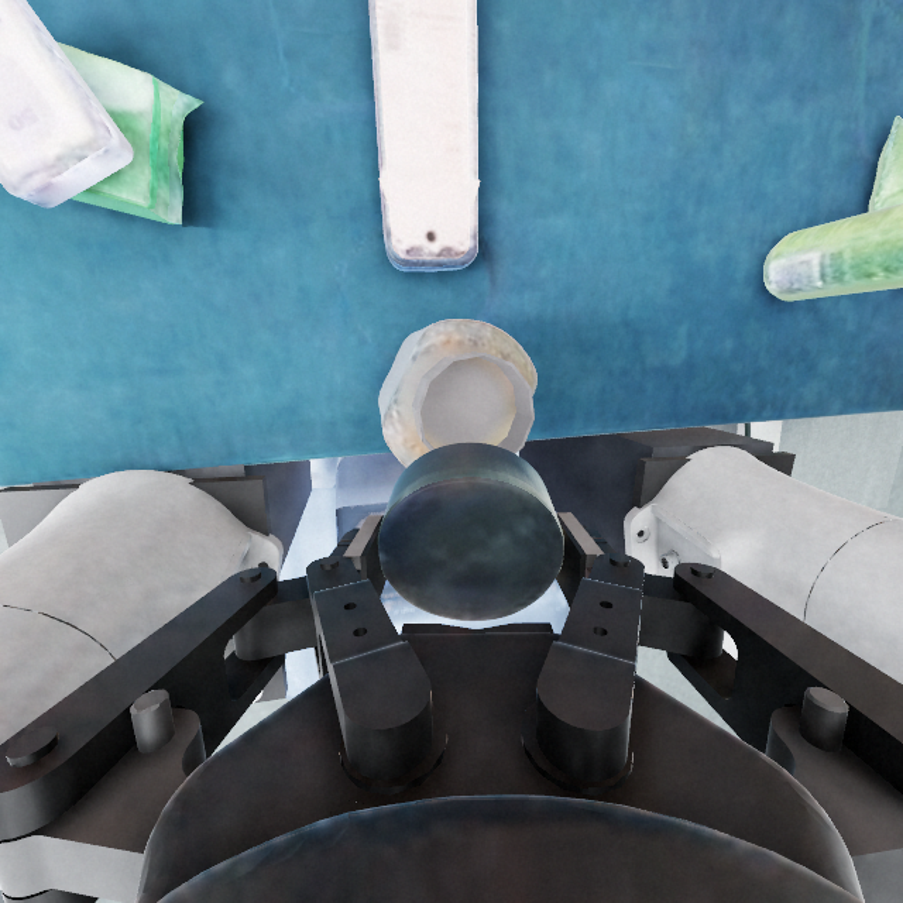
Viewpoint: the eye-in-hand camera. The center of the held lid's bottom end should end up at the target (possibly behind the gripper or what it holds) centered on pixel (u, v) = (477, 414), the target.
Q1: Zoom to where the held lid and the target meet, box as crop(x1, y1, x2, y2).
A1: crop(200, 270, 630, 700)
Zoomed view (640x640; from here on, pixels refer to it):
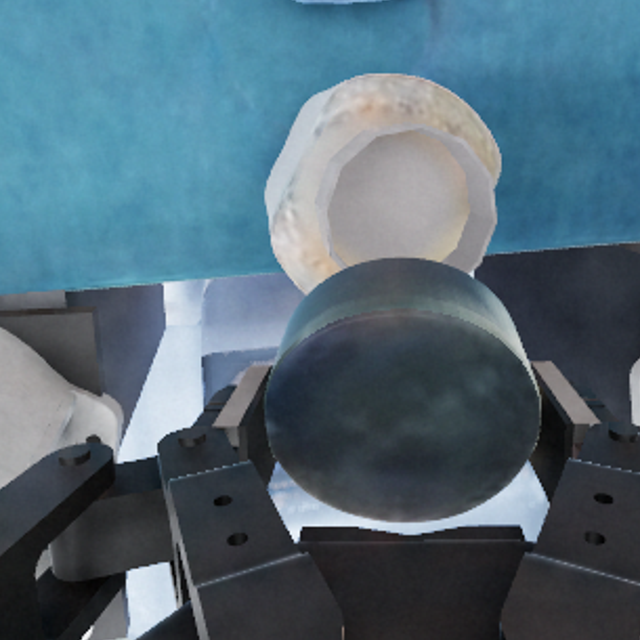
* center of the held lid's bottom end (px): (400, 364)
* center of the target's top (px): (412, 216)
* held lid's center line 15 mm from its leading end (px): (401, 401)
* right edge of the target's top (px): (497, 213)
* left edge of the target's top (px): (323, 219)
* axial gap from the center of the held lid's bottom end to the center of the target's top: 36.2 mm
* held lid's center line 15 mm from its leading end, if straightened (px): (415, 389)
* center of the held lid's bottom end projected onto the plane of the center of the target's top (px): (372, 319)
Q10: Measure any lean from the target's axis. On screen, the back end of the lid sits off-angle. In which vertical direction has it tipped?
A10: Down
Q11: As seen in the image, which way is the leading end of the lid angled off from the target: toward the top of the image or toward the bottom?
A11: top
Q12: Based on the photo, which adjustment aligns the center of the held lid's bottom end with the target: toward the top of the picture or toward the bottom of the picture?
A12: up
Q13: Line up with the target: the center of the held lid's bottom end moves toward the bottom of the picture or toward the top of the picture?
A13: up
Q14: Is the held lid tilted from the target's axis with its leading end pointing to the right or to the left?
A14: right
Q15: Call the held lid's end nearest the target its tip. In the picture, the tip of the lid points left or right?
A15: right
